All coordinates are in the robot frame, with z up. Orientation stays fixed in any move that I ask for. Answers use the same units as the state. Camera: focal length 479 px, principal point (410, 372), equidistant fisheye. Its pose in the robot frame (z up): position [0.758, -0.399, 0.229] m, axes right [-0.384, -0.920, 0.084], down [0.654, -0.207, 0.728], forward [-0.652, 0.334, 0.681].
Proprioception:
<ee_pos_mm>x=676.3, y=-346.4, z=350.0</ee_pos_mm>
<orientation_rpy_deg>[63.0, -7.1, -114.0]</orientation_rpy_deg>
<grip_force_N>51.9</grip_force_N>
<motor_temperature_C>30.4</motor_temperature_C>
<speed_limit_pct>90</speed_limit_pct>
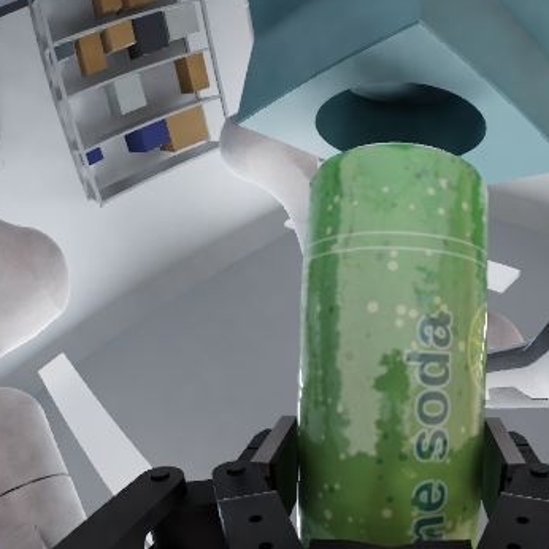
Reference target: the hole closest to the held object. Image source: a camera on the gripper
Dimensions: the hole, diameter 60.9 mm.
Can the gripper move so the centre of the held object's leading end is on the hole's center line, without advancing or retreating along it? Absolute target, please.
x=669.2, y=-341.8, z=357.7
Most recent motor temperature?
30.4 C
